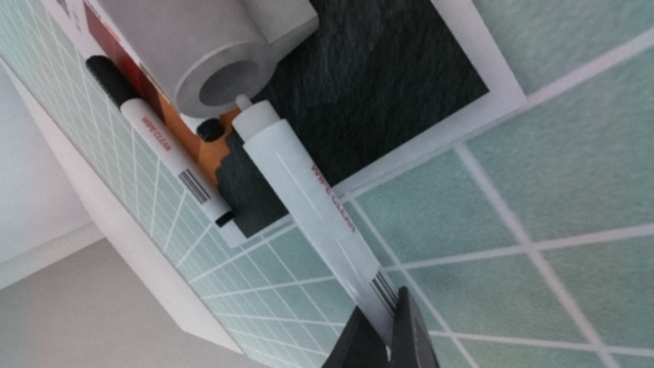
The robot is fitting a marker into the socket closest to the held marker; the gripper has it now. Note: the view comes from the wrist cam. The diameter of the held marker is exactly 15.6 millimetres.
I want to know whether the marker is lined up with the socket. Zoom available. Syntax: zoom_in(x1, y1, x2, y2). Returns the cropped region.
zoom_in(140, 0, 380, 240)
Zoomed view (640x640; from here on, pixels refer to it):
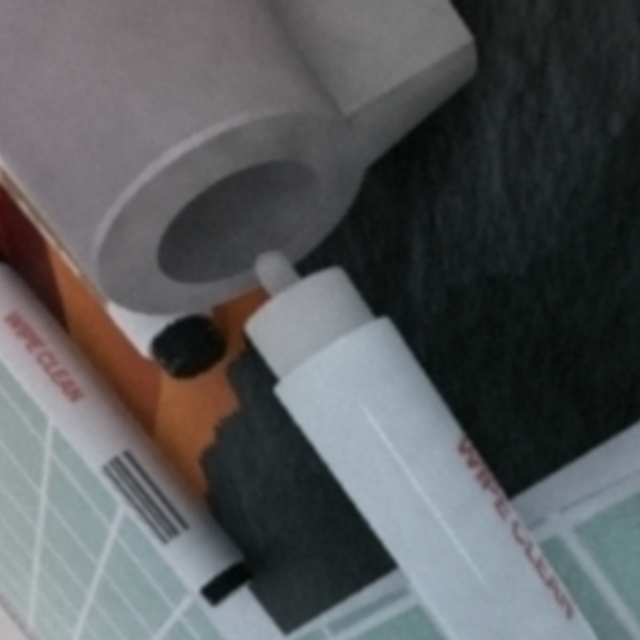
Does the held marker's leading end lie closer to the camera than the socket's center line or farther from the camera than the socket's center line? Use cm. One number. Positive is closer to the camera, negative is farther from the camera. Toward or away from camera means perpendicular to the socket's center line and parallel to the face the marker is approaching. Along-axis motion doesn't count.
-0.3
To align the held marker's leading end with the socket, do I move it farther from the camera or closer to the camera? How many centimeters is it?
closer, 0.3 cm
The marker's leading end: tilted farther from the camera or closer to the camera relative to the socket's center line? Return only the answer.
closer
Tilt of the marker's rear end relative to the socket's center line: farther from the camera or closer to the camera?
farther
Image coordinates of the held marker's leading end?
(262, 253)
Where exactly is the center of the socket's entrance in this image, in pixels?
(244, 227)
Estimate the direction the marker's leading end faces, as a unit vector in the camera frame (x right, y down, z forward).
[-0.54, -0.82, -0.20]
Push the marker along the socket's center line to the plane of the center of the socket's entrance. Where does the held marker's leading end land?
(252, 239)
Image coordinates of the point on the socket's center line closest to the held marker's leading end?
(254, 241)
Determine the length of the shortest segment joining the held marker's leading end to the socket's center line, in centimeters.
0.3 cm
